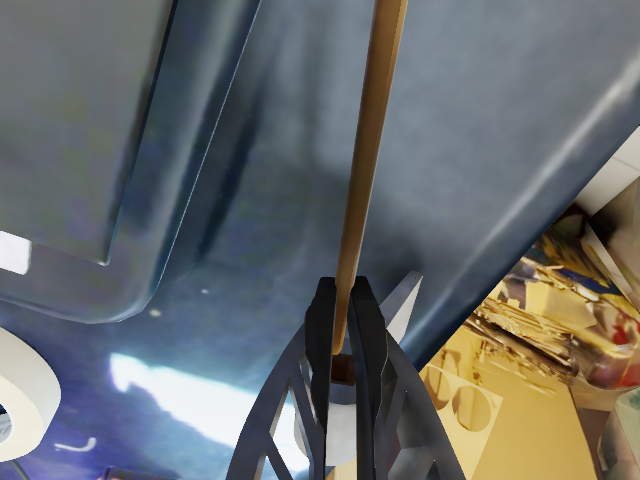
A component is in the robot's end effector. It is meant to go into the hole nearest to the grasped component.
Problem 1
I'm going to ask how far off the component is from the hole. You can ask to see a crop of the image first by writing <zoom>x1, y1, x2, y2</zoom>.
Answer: <zoom>230, 250, 400, 420</zoom>
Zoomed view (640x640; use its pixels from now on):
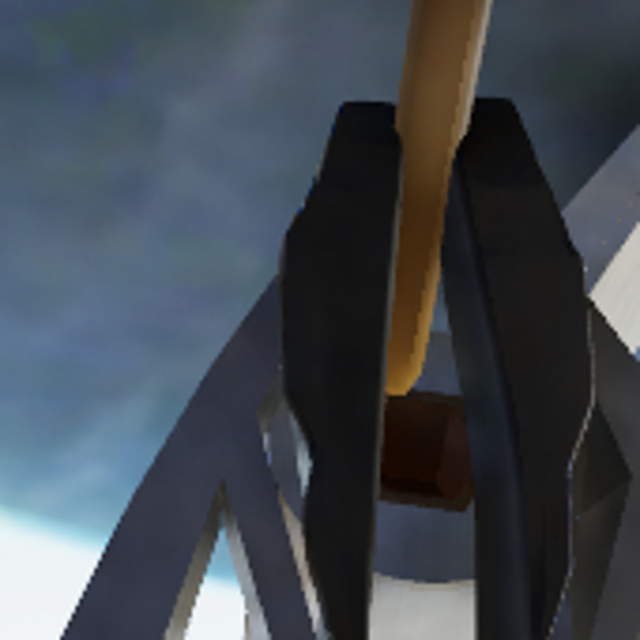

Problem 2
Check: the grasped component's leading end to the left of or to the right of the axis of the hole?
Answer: left

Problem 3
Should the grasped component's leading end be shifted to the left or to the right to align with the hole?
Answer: right

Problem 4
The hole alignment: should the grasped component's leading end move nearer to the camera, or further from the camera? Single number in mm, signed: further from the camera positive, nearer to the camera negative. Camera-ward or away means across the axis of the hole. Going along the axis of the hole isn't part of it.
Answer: 0

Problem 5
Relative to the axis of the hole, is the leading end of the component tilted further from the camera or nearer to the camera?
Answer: further

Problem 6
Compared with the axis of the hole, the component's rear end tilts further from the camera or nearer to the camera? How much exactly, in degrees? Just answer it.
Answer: nearer, 8°
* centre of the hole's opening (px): (420, 446)
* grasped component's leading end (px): (390, 369)
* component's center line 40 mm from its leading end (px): (447, 27)
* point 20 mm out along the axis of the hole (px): (453, 279)
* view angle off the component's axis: 32°
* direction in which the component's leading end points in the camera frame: [-0.07, 0.69, 0.72]

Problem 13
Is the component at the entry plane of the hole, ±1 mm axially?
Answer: no
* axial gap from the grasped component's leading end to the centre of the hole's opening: 8 mm
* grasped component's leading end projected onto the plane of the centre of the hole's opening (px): (379, 433)
